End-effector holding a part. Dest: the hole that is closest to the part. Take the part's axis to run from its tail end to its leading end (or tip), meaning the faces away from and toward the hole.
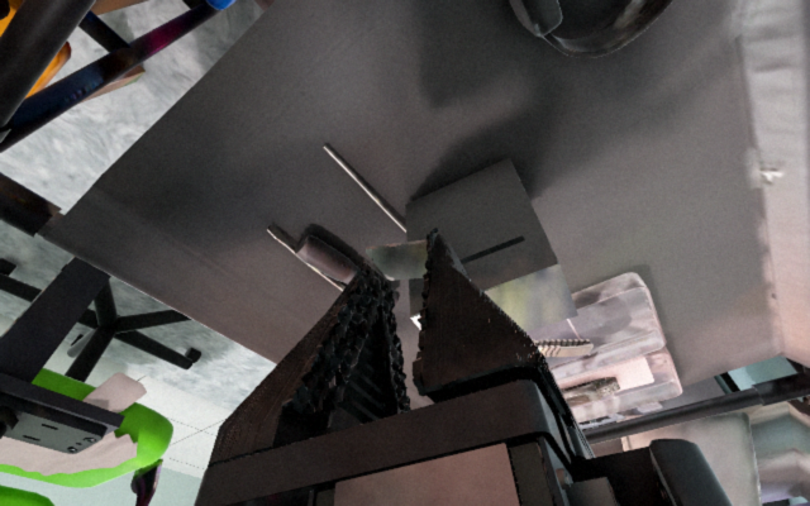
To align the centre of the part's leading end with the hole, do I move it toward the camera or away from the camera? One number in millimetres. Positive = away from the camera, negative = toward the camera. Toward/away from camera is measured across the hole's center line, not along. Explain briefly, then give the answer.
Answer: Leading end at (420, 277), hole at (489, 251)
Gap along the axis ≈ 19.1 mm
Pushed straight in, it lands at (440, 304)
Its miss has a component of 20.8 px toward the camera
Scale that way ≈ 1.66 px/mm
Offset = 20.8 / 1.66 = 12.5 mm
=> 12.5

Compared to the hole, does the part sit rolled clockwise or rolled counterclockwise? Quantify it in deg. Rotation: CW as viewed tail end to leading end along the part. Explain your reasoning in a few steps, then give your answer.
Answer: Across its leading end, its midline runs from (389, 279) to (454, 274)
Matched to the hole, that would run from (387, 289) to (455, 263)
So it's rolled about 20° clockwise
=> clockwise, 20°

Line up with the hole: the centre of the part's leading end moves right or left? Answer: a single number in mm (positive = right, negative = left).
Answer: 29.8

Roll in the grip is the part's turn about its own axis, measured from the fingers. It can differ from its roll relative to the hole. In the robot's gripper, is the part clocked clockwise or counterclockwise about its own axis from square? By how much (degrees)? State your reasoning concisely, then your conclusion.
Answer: Across its leading end, its midline runs from (389, 279) to (454, 274)
Square in the fingers, that would run from (387, 290) to (454, 263)
So it's rolled about 21° clockwise
=> clockwise, 21°
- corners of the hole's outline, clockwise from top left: (455, 261), (523, 235), (525, 240), (456, 266)
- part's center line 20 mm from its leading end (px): (395, 243)
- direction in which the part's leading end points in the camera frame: [0.47, 0.64, 0.61]
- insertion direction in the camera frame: [0.47, 0.65, 0.60]
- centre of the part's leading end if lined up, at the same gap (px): (473, 221)
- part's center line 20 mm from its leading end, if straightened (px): (395, 243)
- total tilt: 1°
